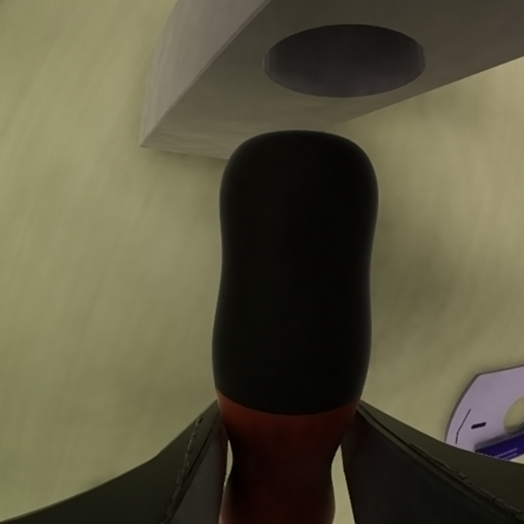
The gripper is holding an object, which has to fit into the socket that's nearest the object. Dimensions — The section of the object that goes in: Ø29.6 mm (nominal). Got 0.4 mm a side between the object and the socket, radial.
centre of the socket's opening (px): [345, 68]
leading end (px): [300, 137]
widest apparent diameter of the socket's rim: 164 px
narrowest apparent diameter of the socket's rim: 73 px
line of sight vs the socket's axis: 65 deg
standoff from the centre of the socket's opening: 11.4 mm
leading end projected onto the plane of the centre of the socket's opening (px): [301, 82]
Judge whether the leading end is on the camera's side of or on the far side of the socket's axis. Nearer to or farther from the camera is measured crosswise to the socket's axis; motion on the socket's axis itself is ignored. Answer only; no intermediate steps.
far side
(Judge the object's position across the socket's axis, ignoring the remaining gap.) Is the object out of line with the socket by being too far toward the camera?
No
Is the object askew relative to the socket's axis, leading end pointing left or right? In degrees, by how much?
1 deg right
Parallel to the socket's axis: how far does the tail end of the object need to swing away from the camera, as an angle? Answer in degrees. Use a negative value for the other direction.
-1
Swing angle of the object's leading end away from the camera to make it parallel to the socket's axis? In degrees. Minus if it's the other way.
1
